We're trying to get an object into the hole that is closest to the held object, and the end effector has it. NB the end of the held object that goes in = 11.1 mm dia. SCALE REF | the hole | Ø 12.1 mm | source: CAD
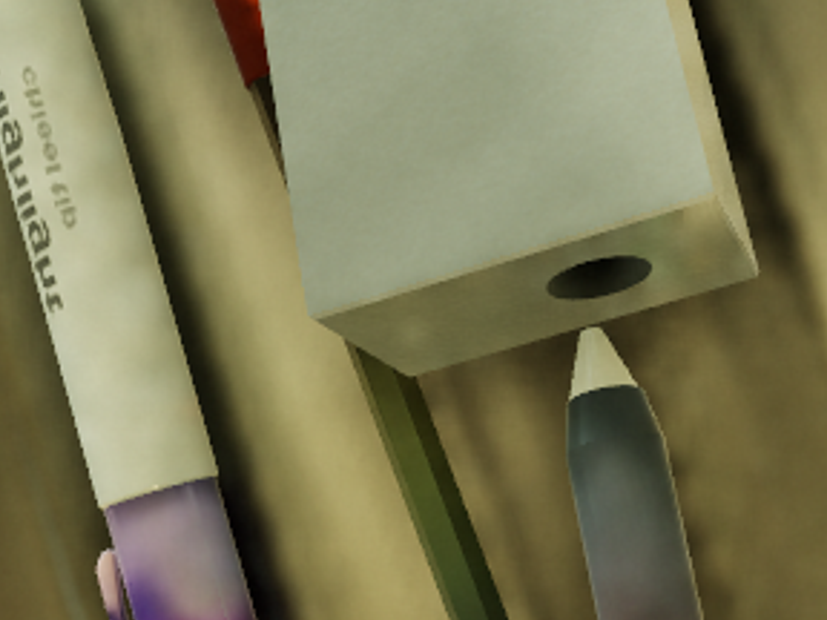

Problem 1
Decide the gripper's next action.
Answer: Move the object 0.0022 m right and 0.0054 m toward the camera. Then push it straight in.
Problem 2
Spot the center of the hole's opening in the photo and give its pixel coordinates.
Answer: (599, 278)
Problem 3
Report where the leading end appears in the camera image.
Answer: (590, 330)
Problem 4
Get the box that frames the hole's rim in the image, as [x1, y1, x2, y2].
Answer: [546, 256, 652, 299]
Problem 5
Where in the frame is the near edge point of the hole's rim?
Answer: (595, 259)
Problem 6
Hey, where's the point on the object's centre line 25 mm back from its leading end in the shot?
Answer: (634, 543)
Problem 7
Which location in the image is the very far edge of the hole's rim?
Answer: (602, 296)
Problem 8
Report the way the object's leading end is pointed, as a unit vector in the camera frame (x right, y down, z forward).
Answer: [-0.18, -0.94, 0.30]
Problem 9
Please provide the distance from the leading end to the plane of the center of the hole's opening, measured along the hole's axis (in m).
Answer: 0.0039 m
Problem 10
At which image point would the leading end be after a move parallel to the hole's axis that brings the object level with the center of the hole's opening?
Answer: (583, 298)
